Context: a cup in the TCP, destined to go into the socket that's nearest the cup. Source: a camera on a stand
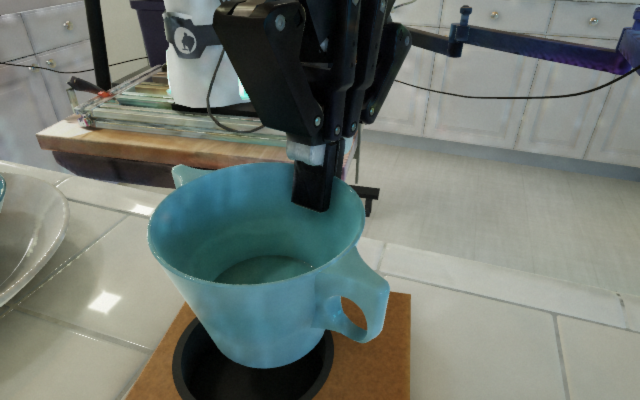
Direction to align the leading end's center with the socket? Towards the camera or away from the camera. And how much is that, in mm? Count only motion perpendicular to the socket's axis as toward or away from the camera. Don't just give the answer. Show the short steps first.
Leading end at (270, 321), socket at (254, 348)
Gap along the axis ≈ 1.2 mm
Pushed straight in, it lands at (270, 322)
Its miss has a component of 22.9 px away from the camera
Scale that way ≈ 1.52 px/mm
Offset = 22.9 / 1.52 = 15.1 mm
So: Towards, 15.1 mm

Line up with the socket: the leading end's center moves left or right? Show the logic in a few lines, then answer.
Leading end at (270, 321), socket at (254, 348)
Gap along the axis ≈ 1.2 mm
Pushed straight in, it lands at (270, 322)
Its miss has a component of 18.0 px right
Scale that way ≈ 1.92 px/mm
Offset = 18.0 / 1.92 = 9.4 mm
So: Left

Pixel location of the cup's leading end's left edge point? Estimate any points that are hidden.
(213, 330)

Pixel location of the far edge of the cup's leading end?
(265, 282)

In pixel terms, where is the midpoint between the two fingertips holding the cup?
(313, 204)

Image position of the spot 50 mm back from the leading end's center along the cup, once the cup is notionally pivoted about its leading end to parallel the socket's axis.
(264, 249)

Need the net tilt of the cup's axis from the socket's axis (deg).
1 degree
